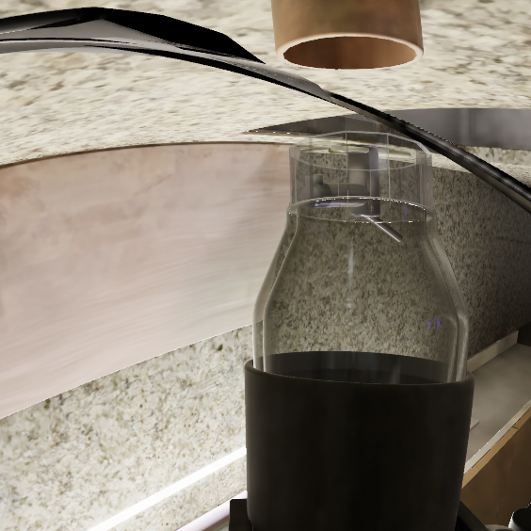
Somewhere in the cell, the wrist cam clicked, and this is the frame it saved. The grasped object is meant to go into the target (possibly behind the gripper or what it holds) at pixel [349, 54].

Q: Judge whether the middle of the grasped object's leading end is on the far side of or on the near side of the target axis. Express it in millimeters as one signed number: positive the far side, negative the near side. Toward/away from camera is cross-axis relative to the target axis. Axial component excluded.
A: -19.1
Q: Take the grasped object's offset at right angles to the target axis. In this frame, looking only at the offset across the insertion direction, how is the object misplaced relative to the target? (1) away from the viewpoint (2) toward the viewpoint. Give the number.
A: 2
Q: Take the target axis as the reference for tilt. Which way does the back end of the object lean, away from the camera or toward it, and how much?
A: Toward the camera, 13 degrees.
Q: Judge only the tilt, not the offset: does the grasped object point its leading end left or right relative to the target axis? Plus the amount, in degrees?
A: right, 1°
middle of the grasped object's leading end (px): (359, 153)
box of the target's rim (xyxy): [283, 35, 416, 69]
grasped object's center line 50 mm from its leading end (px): (360, 320)
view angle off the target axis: 74°
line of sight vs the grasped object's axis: 73°
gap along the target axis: 36.7 mm
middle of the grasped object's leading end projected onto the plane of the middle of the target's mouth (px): (351, 37)
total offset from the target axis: 19.1 mm
